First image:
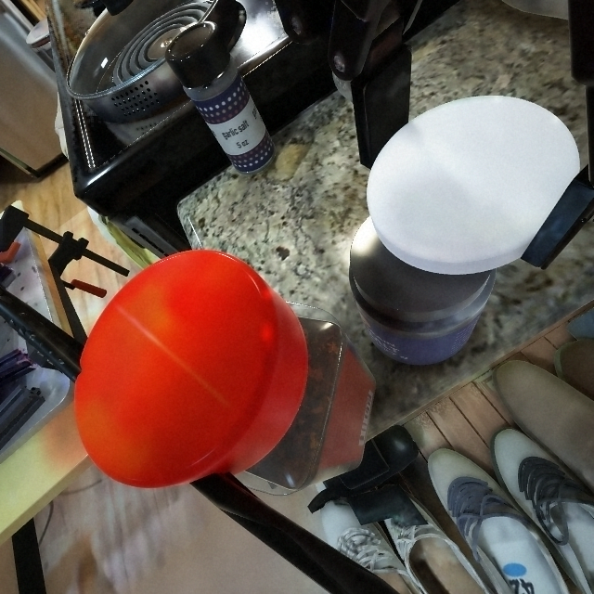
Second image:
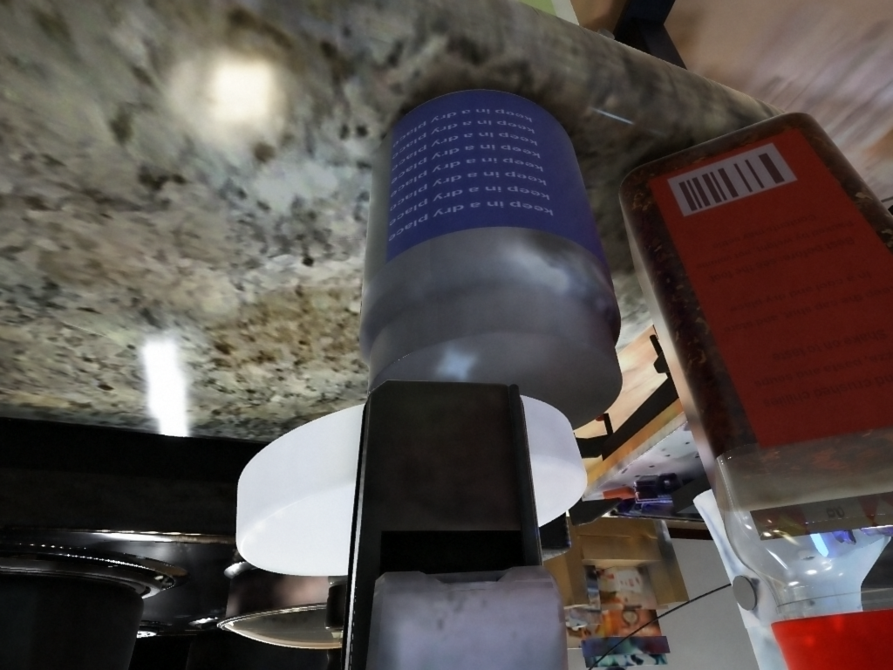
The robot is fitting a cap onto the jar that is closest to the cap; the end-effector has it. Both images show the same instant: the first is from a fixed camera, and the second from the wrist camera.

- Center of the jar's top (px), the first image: (417, 248)
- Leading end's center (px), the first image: (458, 192)
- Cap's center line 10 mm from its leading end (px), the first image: (460, 176)
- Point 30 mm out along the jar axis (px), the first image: (417, 201)
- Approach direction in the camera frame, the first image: [0.33, 0.41, 0.85]
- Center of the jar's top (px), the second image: (493, 403)
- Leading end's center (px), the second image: (413, 472)
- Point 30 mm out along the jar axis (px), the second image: (507, 538)
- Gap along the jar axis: 17.6 mm
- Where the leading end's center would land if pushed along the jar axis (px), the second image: (413, 394)
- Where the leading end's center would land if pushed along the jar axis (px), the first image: (454, 221)
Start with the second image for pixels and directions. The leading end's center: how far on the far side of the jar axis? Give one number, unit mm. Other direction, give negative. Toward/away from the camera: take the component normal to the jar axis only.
-6.1
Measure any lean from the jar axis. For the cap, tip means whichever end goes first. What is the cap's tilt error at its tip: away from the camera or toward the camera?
The tip is off by 1.8° away from the camera.
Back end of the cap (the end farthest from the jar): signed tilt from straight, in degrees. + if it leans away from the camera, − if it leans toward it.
-1.8°
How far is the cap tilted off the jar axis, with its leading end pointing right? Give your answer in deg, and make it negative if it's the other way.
-8.8
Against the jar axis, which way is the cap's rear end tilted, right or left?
Right
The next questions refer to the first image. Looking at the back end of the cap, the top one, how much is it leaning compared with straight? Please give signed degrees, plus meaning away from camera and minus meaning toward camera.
-8.7°
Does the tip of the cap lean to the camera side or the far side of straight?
It leans to the far side, by 8.7°.
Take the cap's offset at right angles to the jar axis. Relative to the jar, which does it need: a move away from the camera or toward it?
toward
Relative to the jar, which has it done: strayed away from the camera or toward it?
away
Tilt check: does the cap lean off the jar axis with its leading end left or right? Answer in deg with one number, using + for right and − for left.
2.2
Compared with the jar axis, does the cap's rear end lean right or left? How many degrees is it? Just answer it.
Left, 2.2°
